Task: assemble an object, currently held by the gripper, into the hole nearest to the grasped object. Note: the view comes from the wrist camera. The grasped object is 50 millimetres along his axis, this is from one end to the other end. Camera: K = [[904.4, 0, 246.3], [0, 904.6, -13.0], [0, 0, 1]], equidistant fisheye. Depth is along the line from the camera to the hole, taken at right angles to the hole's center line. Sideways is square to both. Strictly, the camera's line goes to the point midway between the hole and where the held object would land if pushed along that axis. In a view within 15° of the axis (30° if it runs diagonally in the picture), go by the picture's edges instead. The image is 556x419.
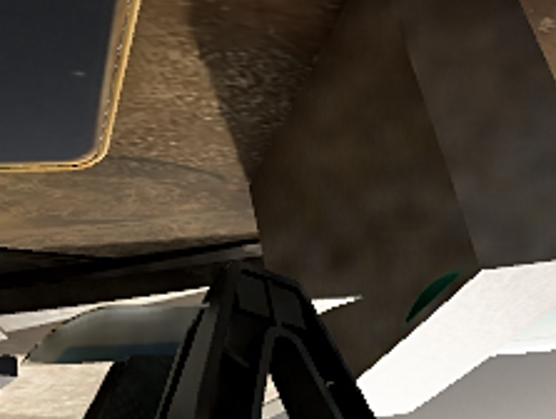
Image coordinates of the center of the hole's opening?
(429, 293)
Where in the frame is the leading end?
(312, 320)
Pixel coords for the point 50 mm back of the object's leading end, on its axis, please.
(59, 332)
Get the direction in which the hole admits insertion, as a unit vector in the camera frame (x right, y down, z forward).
[0.95, 0.04, 0.31]
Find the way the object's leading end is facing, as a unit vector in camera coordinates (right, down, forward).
[0.71, 0.21, 0.67]
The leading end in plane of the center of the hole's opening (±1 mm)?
No
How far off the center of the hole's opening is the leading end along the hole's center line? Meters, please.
0.028 m
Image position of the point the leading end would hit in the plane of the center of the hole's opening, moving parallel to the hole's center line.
(456, 304)
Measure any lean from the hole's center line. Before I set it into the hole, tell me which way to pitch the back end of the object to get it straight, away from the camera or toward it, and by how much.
Away from the camera by 26°
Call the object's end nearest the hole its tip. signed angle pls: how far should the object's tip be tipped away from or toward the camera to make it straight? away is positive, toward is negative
-26°
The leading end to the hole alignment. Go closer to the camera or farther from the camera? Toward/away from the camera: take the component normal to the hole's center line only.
Farther
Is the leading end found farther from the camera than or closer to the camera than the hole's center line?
Closer
